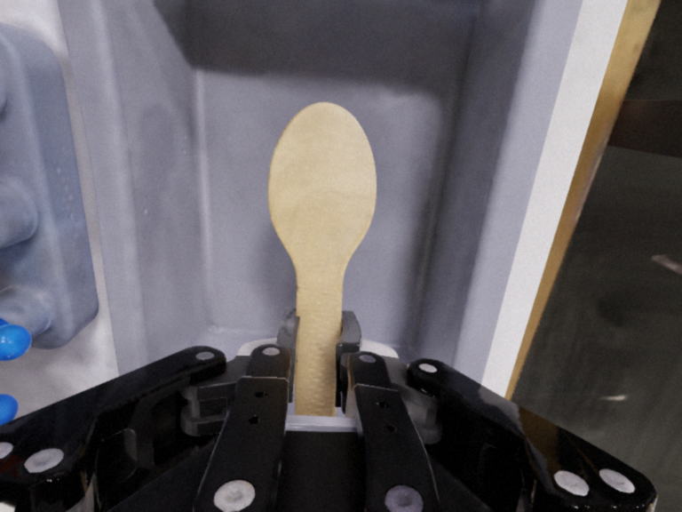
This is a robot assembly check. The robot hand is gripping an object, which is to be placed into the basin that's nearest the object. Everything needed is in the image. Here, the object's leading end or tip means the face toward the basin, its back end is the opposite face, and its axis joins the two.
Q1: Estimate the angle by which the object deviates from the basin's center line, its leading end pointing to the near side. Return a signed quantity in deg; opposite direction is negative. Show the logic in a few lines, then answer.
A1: If it were straight, the object would be seen about 30° from end-on
It's seen about 20° from end-on
Its back end leans 30 - 20 = 10° to the near side, so its leading end points to the far side
Answer: -10

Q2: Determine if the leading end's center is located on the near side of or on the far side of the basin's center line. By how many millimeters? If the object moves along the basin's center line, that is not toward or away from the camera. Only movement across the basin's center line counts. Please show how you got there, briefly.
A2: Leading end at [323, 309], basin at [302, 227]
Gap along the axis ≈ 20.2 mm
Pushed straight in, it lands at [327, 287]
Its miss has a component of 51.1 px to the far side
Scale that way ≈ 2.07 px/mm
Offset = 51.1 / 2.07 = 24.7 mm
Answer: Far side, 24.7 mm

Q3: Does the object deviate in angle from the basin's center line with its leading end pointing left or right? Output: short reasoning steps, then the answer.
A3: Leading end at [323, 309]
10 mm back along its center line: [322, 318]
If it were straight, that would be at [320, 322]
The difference has a component of 0.8 px right
At about 2.58 px/mm, that's 0.8 / 2.58 = 0.3 mm
Its back end leans asin(0.3 / 10) = 2° that way, so its leading end points left
Answer: Left

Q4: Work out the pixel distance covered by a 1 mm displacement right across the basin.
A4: 2.3

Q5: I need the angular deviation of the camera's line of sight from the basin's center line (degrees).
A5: 19°

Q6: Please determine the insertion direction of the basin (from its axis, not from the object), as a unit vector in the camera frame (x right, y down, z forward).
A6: [0.05, -0.37, 0.93]

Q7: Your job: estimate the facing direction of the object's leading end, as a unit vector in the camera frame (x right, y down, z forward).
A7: [-0.04, -0.20, 0.98]

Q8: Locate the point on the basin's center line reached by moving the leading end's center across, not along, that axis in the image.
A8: [294, 243]
